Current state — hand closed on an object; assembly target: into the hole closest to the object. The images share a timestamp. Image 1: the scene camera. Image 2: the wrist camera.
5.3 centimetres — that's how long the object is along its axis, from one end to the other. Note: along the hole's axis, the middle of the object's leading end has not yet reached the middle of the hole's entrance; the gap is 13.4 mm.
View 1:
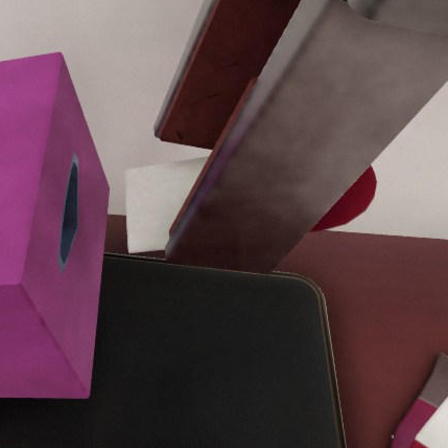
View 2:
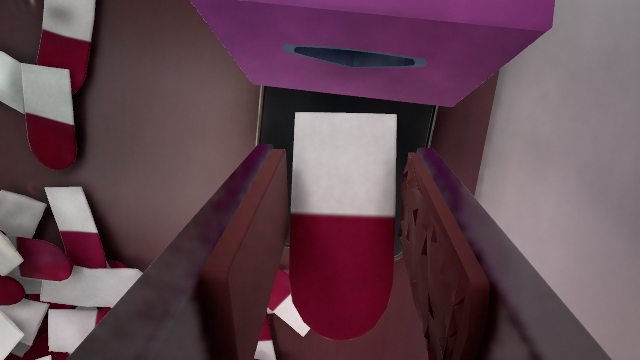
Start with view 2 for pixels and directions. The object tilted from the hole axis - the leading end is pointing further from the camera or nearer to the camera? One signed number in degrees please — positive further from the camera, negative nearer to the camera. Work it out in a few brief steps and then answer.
Leading end at (345, 114)
50 mm back along its center line: (339, 324)
If it were straight, that would be at (318, 324)
The difference has a component of 2.5 px further from the camera
At about 1.52 px/mm, that's 2.5 / 1.52 = 1.6 mm
Its tail end leans asin(1.6 / 50) = 2° that way, so its leading end points nearer to the camera
Answer: -2
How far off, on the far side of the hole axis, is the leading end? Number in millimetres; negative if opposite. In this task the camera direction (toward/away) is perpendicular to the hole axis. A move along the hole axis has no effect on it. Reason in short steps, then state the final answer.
View 2: leading end at (345, 114), hole at (353, 59)
View 1: leading end at (127, 211), hole at (71, 214)
Let g be the gap along the axis, d the offset away from view 2's camera, and s the offset to the right in view 2
s ≈ -0.2 mm
In view 2 it looks 12.6 mm out along the axis: 0.93 g + 0.37 d = 12.6
In view 1 it looks 0.4 mm across the axis (down is positive): 0.63 d - 0.78 s = 0.4
Solving: g = 13.4 mm, d = 0.4 mm
Answer: 0.4
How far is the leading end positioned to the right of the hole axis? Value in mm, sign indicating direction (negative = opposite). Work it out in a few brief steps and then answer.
Leading end at (345, 114), hole at (353, 59)
Gap along the axis ≈ 13.4 mm
Pushed straight in, it lands at (352, 59)
Its miss has a component of 1.0 px to the left
Scale that way ≈ 4.16 px/mm
Offset = 1.0 / 4.16 = 0.2 mm
Answer: -0.2
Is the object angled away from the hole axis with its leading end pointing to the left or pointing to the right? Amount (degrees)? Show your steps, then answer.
Leading end at (345, 114)
50 mm back along its center line: (339, 324)
If it were straight, that would be at (318, 324)
The difference has a component of 21.1 px to the right
At about 4.26 px/mm, that's 21.1 / 4.26 = 5.0 mm
Its tail end leans asin(5.0 / 50) = 6° that way, so its leading end points to the left
Answer: 6° left
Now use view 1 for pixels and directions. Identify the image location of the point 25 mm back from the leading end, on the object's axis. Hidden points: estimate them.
(238, 196)
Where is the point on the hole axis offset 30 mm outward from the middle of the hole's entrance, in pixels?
(199, 204)
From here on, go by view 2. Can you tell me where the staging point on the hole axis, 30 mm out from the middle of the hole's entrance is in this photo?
(337, 182)
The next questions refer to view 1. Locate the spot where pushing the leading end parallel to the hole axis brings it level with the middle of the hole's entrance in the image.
(71, 215)
